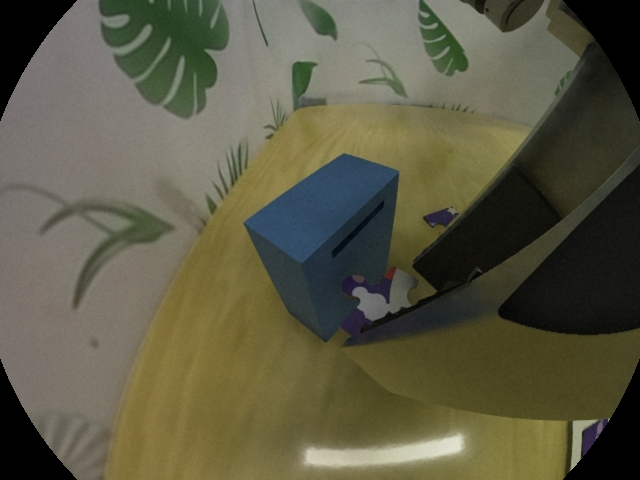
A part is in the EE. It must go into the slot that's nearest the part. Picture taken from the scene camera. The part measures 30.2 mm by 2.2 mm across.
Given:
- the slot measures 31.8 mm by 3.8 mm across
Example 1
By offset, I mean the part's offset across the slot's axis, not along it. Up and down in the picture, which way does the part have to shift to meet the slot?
Up

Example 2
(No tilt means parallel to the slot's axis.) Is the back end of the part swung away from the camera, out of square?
No

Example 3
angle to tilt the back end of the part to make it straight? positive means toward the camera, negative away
-5°

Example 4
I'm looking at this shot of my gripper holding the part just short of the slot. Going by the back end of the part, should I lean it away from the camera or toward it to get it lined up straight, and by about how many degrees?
Away from the camera, 5°
